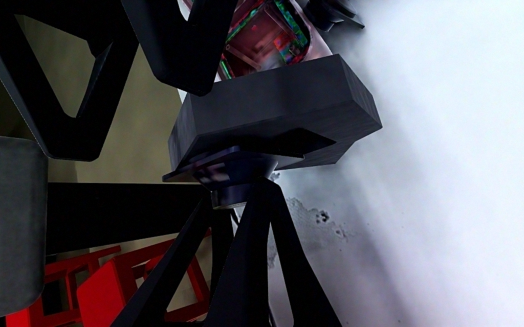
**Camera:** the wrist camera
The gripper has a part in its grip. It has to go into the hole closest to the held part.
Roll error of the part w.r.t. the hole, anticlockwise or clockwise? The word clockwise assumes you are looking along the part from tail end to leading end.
Anticlockwise
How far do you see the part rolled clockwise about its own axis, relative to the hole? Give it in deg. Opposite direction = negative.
-5
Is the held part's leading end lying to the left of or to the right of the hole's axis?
Left
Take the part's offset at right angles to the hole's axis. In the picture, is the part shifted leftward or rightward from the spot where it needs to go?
It's shifted leftward.
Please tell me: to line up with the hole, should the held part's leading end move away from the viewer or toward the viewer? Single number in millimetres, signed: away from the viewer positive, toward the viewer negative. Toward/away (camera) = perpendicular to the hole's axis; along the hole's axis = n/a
12.8
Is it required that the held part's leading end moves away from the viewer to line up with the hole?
Yes
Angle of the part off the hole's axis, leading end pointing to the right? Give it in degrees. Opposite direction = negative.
2
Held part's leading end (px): (233,156)
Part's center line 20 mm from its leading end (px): (240,195)
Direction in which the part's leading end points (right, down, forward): [-0.18, -0.96, 0.20]
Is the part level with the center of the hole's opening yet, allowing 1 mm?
Yes
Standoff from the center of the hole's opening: 0.6 mm
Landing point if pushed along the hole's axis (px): (233,155)
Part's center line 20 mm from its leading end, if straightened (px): (241,195)
